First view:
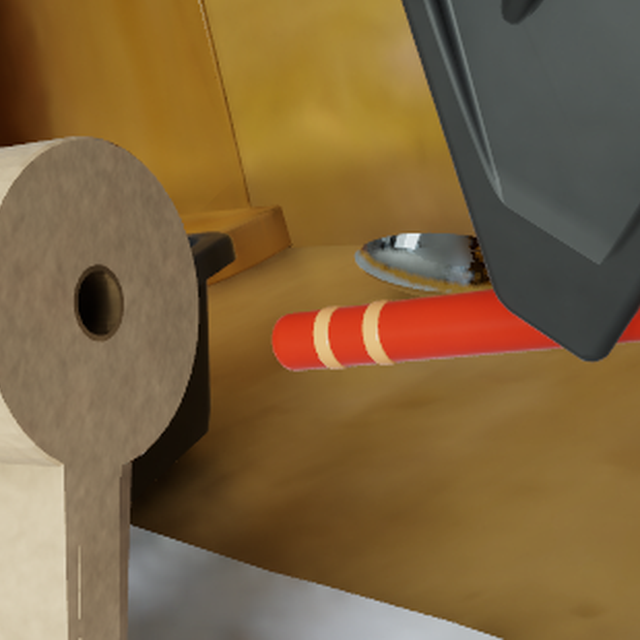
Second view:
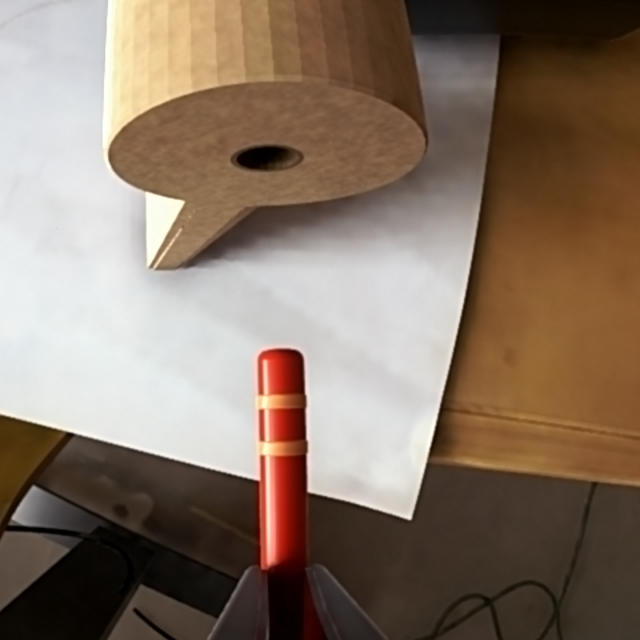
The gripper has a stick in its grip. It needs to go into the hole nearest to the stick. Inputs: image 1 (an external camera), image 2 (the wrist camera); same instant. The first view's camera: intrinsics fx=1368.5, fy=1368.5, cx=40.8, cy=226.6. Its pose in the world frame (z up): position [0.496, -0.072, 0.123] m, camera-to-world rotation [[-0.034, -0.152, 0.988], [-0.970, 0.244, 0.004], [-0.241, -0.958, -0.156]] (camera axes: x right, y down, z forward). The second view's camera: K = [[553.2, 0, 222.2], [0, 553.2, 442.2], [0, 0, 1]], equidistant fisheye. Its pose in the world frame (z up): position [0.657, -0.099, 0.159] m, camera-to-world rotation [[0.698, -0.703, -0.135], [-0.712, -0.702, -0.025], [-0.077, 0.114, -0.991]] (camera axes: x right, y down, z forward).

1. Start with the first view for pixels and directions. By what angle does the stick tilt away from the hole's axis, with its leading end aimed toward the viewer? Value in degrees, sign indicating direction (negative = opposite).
-1
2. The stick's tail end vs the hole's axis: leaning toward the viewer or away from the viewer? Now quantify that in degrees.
toward, 1 deg
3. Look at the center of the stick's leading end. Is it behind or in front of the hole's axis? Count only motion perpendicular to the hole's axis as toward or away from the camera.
behind
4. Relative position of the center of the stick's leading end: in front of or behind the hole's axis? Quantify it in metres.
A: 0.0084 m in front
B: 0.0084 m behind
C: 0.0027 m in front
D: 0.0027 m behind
D
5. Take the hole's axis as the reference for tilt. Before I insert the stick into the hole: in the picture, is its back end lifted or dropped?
Lifted
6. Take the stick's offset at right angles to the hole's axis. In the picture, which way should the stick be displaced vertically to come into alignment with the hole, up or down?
Up
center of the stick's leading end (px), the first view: [284, 342]
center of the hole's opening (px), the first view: [99, 303]
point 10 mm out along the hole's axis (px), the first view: [156, 300]
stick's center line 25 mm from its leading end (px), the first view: [467, 324]
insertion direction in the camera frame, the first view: [-0.73, 0.07, 0.68]
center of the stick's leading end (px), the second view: [280, 350]
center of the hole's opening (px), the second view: [267, 159]
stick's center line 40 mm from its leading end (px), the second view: [285, 608]
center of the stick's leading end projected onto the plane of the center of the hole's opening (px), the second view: [271, 174]
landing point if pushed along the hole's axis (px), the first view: [113, 345]
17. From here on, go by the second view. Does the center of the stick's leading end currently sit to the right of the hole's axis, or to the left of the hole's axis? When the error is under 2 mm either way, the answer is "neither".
neither
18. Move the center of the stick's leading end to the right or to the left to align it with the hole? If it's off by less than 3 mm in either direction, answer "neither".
neither
